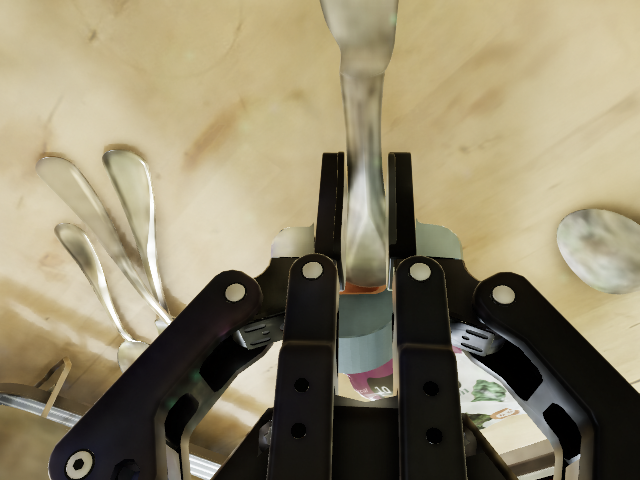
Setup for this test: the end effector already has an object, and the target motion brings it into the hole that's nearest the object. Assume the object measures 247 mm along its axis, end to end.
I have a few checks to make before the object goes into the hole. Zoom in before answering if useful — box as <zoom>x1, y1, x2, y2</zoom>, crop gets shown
<zoom>220, 30, 510, 320</zoom>
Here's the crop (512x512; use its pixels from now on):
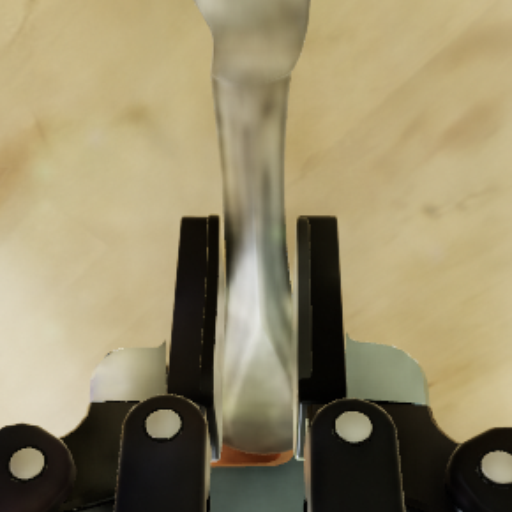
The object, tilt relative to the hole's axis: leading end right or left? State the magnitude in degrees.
Right, 1°
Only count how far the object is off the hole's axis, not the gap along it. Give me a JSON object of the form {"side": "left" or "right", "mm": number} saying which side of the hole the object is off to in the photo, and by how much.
{"side": "right", "mm": 10.3}
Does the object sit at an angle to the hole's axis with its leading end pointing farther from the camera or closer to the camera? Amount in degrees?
Farther, 14°
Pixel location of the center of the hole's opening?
(223, 451)
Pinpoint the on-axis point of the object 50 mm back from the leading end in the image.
(259, 337)
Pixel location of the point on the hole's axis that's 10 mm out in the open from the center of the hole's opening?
(221, 424)
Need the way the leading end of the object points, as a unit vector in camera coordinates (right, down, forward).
[0.11, 0.53, 0.84]
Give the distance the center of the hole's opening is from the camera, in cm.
22.2 cm
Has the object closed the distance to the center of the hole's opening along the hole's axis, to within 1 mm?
Yes
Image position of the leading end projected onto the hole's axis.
(223, 450)
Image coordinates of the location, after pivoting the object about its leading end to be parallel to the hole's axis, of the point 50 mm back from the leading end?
(259, 294)
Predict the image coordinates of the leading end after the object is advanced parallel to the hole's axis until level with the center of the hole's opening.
(264, 450)
